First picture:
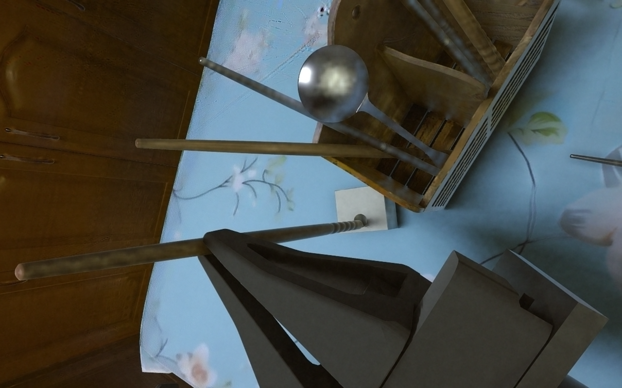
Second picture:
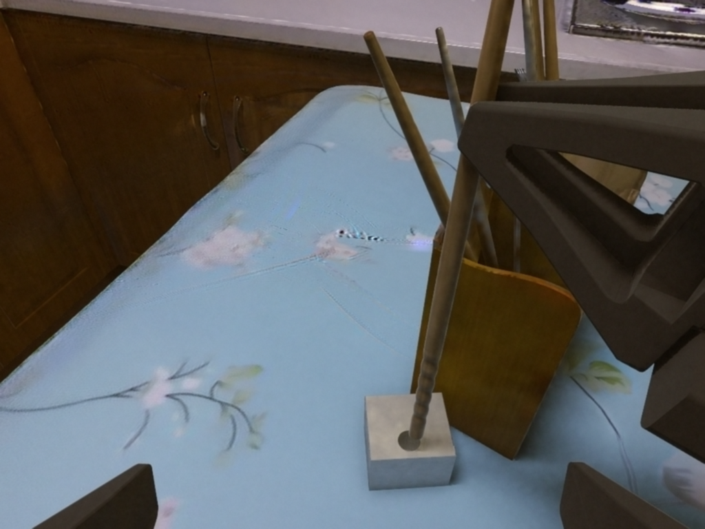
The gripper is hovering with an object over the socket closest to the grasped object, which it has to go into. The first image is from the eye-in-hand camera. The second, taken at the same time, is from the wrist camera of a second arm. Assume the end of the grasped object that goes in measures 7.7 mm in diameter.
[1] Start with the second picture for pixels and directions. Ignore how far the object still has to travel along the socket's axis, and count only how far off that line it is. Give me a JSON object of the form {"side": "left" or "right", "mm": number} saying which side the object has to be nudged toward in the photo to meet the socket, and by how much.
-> {"side": "left", "mm": 3.0}
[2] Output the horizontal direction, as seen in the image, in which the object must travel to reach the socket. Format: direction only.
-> left
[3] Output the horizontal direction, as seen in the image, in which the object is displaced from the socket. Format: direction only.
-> right
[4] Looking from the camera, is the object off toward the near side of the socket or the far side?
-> Near side
